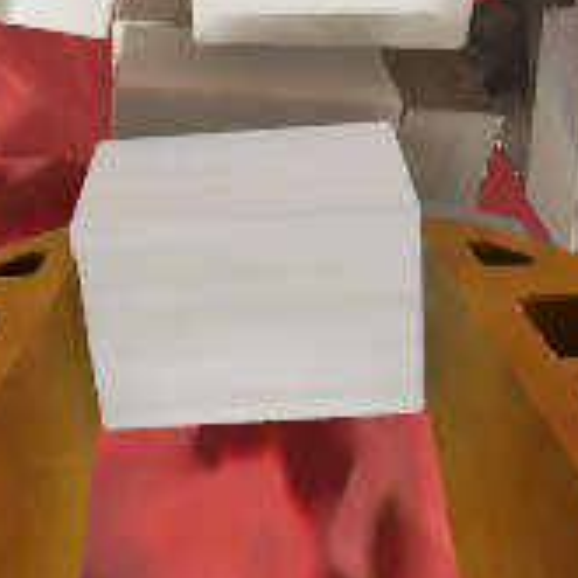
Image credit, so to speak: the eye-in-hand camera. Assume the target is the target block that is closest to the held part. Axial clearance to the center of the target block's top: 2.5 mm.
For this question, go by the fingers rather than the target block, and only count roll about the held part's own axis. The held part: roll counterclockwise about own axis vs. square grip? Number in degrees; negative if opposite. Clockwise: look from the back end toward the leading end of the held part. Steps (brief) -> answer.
Across its leading end, its midline runs from (111, 233) to (393, 214)
Square in the fingers, that would run from (111, 228) to (393, 219)
So it's rolled about 2° counterclockwise
Answer: 2
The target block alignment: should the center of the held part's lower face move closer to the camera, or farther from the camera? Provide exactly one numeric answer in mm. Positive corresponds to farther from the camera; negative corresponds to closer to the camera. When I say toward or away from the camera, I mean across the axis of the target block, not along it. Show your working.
Leading end at (251, 224), target block at (250, 186)
Gap along the axis ≈ 2.5 mm
Pushed straight on, it lands at (250, 210)
Its miss has a component of 24.7 px farther from the camera
Scale that way ≈ 6.31 px/mm
Offset = 24.7 / 6.31 = 3.9 mm
Answer: -3.9
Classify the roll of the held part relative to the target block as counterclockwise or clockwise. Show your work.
Across its leading end, its midline runs from (111, 233) to (393, 214)
Matched to the target block, that would run from (110, 213) to (392, 235)
So it's rolled about 10° counterclockwise
Answer: counterclockwise
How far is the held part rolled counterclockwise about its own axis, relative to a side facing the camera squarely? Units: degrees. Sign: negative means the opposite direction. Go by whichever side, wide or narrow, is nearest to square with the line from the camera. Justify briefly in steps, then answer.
Across its leading end, its midline runs from (111, 233) to (393, 214)
Square to the camera, that would run from (110, 225) to (393, 223)
So it's rolled about 4° counterclockwise
Answer: 4
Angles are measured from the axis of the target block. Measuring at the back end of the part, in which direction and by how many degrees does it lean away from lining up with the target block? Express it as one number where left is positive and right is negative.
+4°
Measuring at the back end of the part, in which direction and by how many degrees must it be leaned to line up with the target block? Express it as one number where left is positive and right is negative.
-4°
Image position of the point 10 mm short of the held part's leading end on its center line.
(252, 277)
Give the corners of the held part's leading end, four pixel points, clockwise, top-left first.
(96, 139), (390, 118), (396, 303), (125, 319)
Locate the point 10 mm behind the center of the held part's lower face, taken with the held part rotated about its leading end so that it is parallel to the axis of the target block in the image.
(258, 283)
